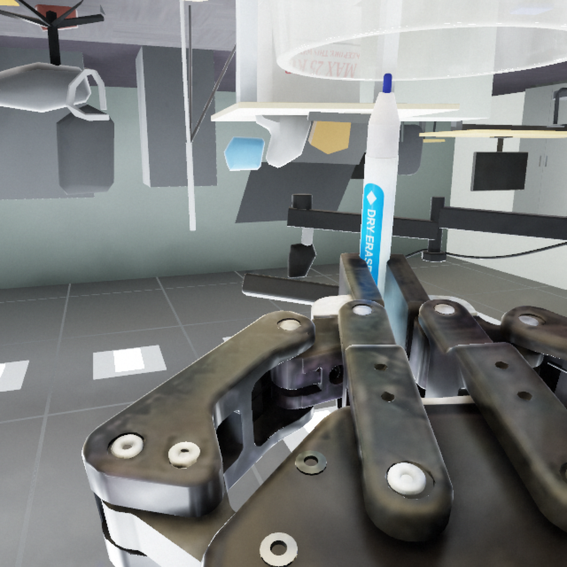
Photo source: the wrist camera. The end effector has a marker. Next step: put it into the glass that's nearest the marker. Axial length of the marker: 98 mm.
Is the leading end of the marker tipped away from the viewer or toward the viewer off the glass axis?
toward
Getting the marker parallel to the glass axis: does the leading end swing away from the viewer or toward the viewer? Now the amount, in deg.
away, 11.1 degrees
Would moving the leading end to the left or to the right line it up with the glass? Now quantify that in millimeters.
right, 10.4 mm
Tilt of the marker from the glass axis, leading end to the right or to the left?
right
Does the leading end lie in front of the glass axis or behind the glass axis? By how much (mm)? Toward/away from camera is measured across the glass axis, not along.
behind, 5.5 mm
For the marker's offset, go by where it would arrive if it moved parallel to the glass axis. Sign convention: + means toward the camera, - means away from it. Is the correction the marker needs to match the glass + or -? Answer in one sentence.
The correction is +.
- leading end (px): (388, 73)
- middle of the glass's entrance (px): (428, 60)
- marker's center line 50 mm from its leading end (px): (375, 244)
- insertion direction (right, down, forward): [-0.02, -0.97, -0.25]
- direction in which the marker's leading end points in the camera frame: [-0.01, -0.90, -0.44]
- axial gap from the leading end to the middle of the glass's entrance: 1.7 mm
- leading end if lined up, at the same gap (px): (428, 67)
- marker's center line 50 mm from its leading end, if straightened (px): (382, 253)
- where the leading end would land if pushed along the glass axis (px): (388, 66)
